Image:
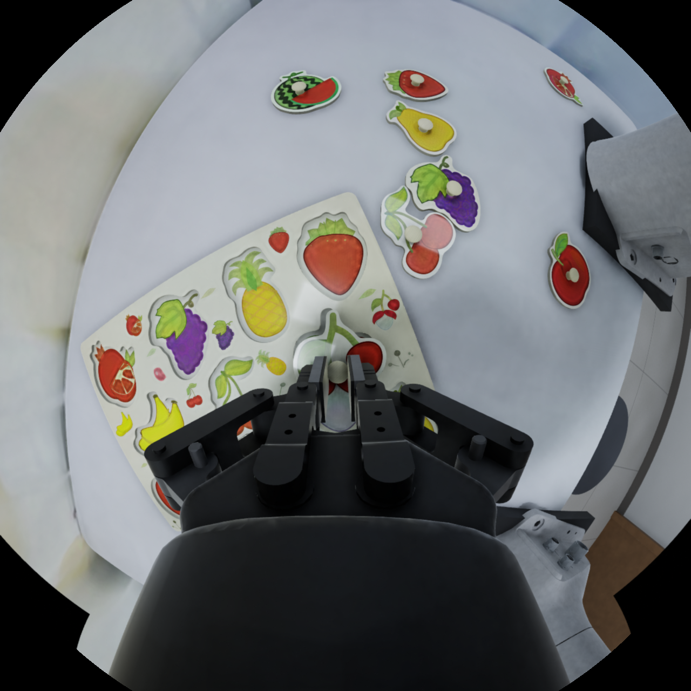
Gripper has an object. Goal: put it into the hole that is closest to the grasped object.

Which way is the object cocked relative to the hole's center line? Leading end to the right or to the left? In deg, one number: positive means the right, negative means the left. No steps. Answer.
+0.3

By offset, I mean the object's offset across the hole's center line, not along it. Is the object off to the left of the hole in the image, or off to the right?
It's off to the right.

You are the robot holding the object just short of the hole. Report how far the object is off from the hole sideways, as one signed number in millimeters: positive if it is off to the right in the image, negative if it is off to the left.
+3.9 mm
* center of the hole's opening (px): (331, 365)
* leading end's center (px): (335, 374)
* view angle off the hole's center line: 10.6°

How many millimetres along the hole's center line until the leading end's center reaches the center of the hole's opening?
Can't tell exactly from nearly end-on: roughly 12 to 32 mm. A side view would settle it.
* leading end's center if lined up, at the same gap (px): (329, 373)
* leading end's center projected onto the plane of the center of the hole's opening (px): (336, 367)
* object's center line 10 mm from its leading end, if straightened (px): (335, 378)
